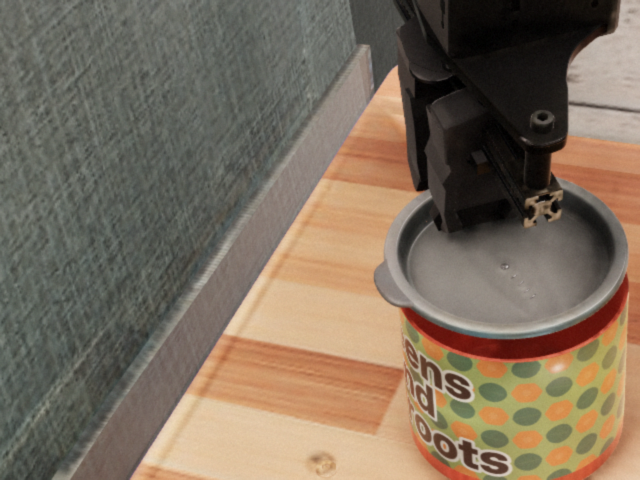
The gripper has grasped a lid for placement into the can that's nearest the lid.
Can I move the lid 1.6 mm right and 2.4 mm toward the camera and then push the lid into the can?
No. Swing the lid's back end 3.5 degrees away from the camera, pivoting on its leading end. Then make that move, and push it straight in.
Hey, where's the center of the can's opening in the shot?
(511, 281)
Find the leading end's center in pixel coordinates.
(504, 264)
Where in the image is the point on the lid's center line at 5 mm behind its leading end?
(504, 251)
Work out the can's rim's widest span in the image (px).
224
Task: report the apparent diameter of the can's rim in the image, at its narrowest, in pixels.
145
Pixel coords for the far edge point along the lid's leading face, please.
(503, 198)
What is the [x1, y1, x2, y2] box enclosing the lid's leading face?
[403, 198, 607, 337]
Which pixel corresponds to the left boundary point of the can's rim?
(399, 284)
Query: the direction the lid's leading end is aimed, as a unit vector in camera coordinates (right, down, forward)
[0.10, 0.74, 0.67]
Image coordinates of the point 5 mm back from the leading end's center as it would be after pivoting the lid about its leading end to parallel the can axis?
(504, 250)
